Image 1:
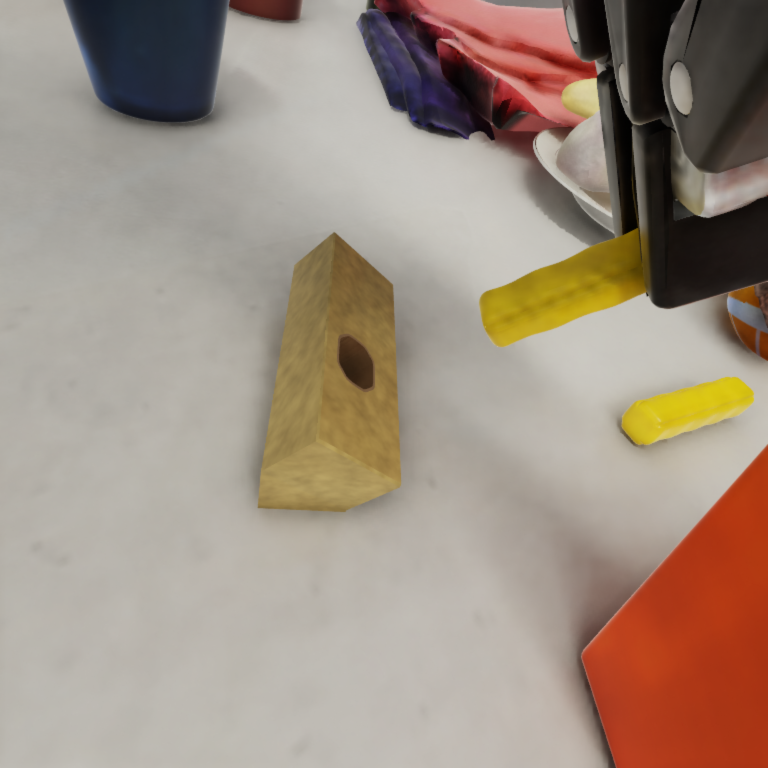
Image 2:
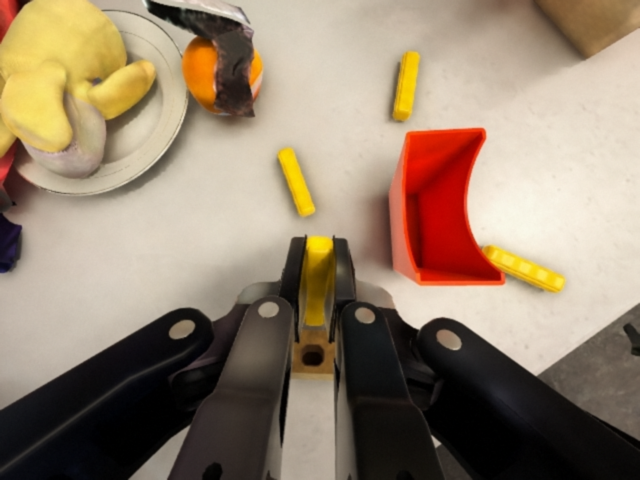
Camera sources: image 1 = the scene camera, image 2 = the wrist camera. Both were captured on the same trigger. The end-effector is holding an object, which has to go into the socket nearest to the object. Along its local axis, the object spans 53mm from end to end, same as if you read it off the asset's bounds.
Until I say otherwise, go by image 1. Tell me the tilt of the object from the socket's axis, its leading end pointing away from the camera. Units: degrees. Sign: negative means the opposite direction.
-7
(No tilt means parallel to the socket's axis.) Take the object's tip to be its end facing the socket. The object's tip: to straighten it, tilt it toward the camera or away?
Away, by 7°.
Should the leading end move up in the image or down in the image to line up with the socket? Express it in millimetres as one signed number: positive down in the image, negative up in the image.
-7.6
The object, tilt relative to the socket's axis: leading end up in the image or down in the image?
Up
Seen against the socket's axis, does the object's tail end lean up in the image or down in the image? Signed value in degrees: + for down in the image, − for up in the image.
9
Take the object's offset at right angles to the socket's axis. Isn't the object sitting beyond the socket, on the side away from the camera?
Yes
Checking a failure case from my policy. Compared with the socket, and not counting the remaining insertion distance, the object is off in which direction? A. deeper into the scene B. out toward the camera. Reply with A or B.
A
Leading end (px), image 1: (485, 323)
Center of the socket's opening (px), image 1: (356, 362)
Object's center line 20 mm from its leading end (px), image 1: (577, 286)
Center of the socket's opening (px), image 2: (312, 354)
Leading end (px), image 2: (314, 319)
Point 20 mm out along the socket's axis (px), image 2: (313, 344)
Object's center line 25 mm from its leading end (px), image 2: (316, 288)
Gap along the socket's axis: 29.8 mm
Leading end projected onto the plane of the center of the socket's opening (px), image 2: (313, 338)
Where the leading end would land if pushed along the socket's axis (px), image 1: (384, 381)
